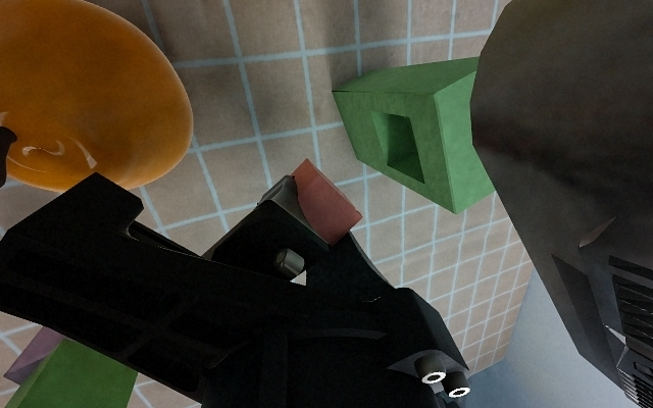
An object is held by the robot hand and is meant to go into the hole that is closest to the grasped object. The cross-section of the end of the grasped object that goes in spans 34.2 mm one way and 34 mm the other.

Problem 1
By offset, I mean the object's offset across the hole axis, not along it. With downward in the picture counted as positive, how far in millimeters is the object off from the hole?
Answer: +2.0 mm

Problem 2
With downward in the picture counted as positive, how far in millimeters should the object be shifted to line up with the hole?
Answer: -2.0 mm

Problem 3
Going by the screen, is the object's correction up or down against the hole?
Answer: The correction is up on the screen.

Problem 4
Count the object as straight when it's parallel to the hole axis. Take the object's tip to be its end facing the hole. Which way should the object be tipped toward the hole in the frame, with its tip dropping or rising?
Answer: dropping

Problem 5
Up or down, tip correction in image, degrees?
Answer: Down 15°

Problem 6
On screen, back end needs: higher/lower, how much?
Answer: Higher, 15°

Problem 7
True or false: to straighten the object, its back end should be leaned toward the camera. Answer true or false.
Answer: true

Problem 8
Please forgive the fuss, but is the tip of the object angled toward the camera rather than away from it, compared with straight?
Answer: Yes

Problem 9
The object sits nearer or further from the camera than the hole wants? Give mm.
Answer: Further, 8.8 mm.
